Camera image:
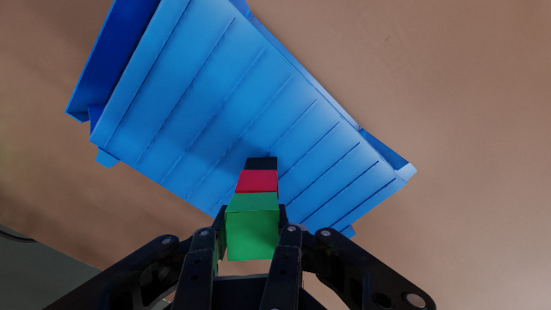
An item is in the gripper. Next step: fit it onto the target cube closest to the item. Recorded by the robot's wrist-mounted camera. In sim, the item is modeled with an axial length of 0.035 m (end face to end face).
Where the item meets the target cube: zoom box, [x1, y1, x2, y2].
[230, 190, 340, 300]
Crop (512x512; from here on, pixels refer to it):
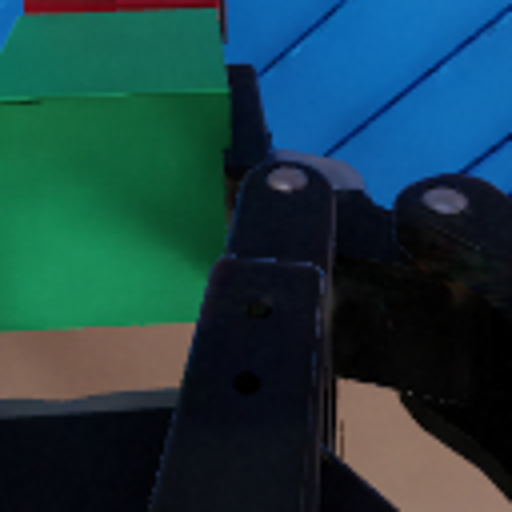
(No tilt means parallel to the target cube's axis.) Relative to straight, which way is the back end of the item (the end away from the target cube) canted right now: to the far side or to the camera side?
Camera side
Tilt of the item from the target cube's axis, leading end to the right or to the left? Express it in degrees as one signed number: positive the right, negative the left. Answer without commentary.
0
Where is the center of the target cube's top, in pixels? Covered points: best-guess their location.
(124, 80)
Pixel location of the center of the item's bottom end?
(121, 105)
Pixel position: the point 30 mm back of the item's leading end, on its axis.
(110, 194)
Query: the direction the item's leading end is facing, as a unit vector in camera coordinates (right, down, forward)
[-0.04, -0.14, 0.99]
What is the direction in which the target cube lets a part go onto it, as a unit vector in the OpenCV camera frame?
[0.00, -0.42, 0.91]
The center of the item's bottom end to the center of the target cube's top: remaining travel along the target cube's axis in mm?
6.9 mm
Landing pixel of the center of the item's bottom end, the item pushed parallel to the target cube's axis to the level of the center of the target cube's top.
(124, 79)
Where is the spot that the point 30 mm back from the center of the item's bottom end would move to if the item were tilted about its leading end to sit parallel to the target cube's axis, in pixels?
(103, 244)
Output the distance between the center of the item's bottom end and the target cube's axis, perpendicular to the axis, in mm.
0.1 mm
